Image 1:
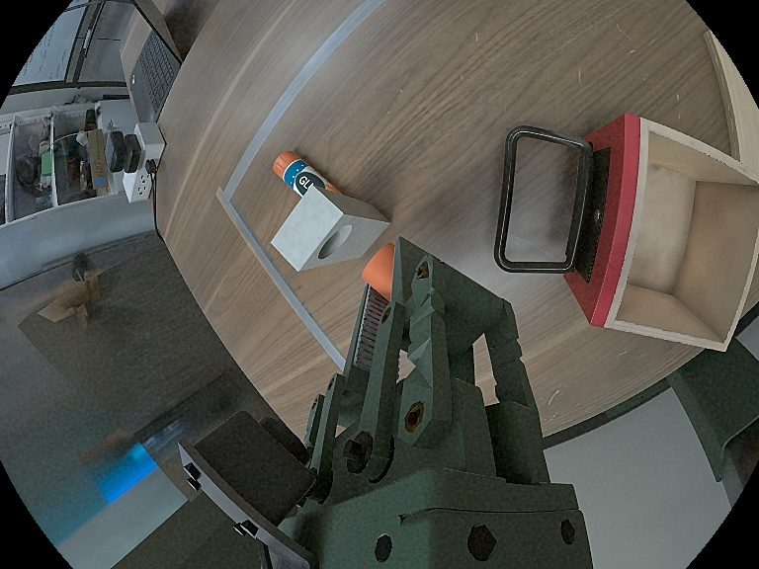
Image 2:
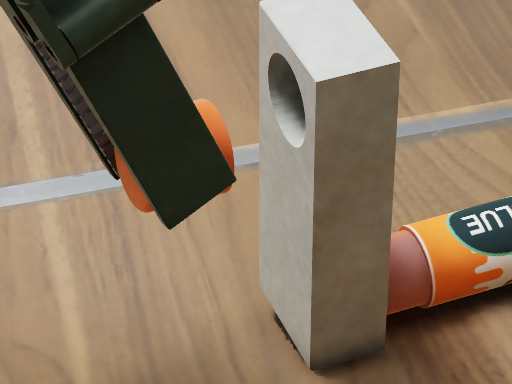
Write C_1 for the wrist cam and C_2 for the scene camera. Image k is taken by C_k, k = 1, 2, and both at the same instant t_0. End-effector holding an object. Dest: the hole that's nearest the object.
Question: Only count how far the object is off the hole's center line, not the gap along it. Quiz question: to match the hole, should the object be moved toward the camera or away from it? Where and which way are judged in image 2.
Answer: Away from it

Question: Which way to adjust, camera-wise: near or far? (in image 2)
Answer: Far.

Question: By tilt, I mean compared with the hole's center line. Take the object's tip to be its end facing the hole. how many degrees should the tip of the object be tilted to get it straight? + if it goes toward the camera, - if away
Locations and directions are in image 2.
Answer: +5.4°

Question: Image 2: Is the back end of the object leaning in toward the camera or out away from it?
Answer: toward

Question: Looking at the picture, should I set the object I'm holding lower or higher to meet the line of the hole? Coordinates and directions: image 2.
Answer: higher

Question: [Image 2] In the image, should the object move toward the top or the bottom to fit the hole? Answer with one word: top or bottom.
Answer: top

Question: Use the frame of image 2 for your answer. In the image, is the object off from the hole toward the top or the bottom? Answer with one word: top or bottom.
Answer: bottom
